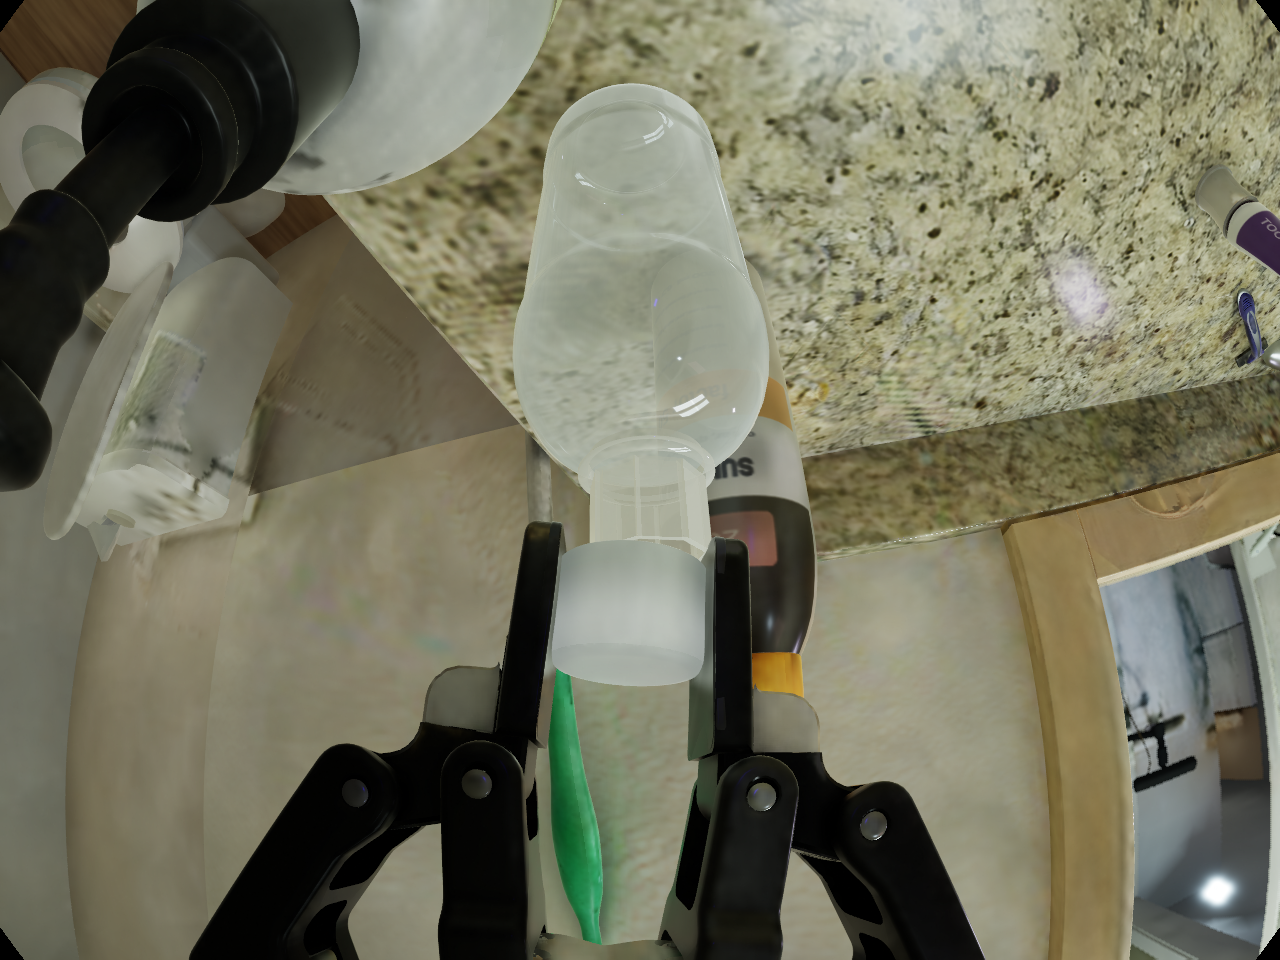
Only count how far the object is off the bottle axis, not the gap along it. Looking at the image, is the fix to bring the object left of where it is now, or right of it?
The fix is to bring it right.
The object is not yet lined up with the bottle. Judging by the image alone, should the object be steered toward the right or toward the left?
Toward the right
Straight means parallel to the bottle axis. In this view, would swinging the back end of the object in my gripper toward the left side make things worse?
Yes
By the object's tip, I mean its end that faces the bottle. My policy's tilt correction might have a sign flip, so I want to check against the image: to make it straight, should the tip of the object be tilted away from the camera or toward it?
The tip should be tilted toward the camera.
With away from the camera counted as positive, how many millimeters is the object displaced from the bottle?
1.5 mm
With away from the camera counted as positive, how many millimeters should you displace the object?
-1.5 mm
